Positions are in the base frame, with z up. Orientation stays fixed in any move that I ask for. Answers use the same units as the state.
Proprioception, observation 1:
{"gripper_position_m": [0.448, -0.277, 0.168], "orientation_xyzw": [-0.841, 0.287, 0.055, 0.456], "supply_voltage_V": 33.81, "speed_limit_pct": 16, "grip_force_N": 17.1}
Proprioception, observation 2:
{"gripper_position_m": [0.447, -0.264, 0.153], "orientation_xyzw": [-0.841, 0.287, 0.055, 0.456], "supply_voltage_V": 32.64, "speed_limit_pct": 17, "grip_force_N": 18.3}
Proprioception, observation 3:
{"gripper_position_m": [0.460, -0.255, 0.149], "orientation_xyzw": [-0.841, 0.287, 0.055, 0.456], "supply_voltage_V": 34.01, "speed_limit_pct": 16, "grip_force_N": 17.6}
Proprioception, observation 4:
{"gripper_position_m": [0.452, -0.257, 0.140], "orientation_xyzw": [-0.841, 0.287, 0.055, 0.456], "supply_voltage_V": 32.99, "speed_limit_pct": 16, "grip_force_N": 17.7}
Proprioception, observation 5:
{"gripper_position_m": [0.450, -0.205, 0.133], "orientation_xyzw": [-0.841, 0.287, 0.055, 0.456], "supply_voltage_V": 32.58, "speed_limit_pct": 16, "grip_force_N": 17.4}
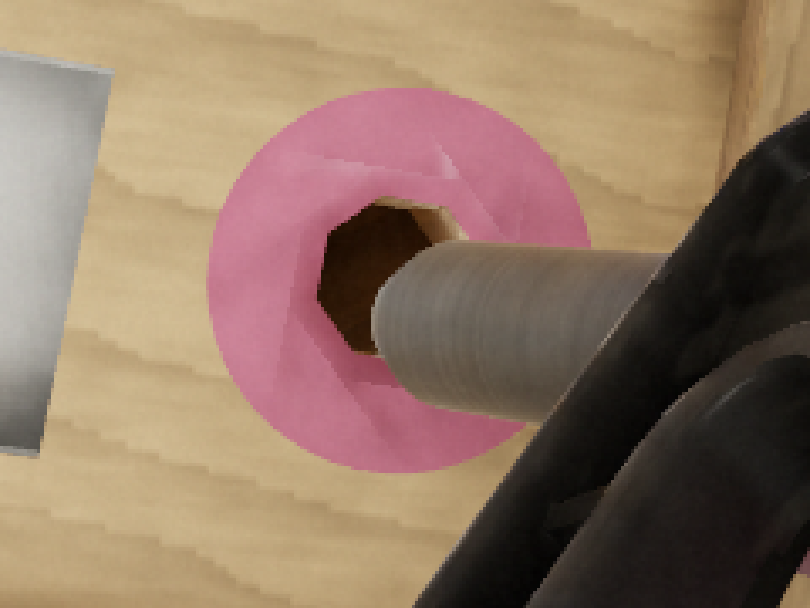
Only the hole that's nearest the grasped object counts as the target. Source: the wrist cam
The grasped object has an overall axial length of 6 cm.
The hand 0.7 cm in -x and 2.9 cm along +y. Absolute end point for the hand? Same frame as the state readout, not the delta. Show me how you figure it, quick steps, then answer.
Now at [0.450, -0.205, 0.133]
Move by [-0.007, 0.029, 0.000]
x: 0.450 - 0.007 = 0.443
y: -0.205 + 0.029 = -0.176
z: 0.133 + 0.000 = 0.133
=> [0.443, -0.176, 0.133]

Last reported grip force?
17.4 N

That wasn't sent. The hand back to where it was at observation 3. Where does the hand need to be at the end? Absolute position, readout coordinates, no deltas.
[0.460, -0.255, 0.149]
